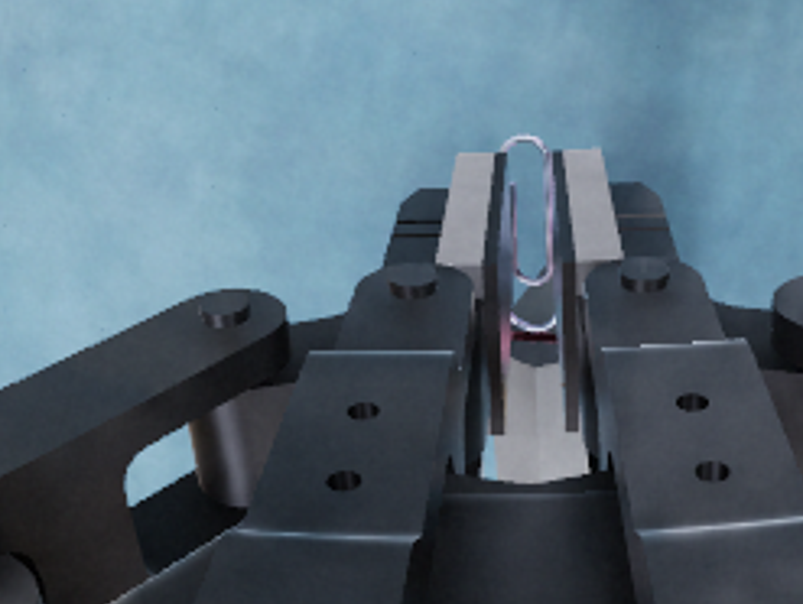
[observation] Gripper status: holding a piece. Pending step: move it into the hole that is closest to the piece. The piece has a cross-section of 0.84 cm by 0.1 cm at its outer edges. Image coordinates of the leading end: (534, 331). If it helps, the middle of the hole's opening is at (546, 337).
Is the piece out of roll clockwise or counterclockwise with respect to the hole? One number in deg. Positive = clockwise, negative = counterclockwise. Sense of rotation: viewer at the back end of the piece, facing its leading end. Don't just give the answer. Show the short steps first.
Across its leading end, its midline runs from (511, 330) to (556, 332)
Matched to the hole, that would run from (511, 330) to (557, 332)
So it's rolled about 2° clockwise
So: +2
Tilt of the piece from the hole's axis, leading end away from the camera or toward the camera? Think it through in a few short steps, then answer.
Leading end at (534, 331)
20 mm back along its center line: (529, 196)
If it were straight, that would be at (528, 202)
The difference has a component of 7.9 px away from the camera
At about 2.82 px/mm, that's 7.9 / 2.82 = 2.8 mm
Its back end leans asin(2.8 / 20) = 8° that way, so its leading end points toward the camera
So: Toward
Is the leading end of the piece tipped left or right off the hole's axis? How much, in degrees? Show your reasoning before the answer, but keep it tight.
Leading end at (534, 331)
20 mm back along its center line: (529, 196)
If it were straight, that would be at (528, 202)
The difference has a component of 1.2 px right
At about 7.34 px/mm, that's 1.2 / 7.34 = 0.2 mm
Its back end leans asin(0.2 / 20) = 1° that way, so its leading end points left
So: Left, 1°
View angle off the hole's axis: 61°
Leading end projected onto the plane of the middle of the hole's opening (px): (534, 339)
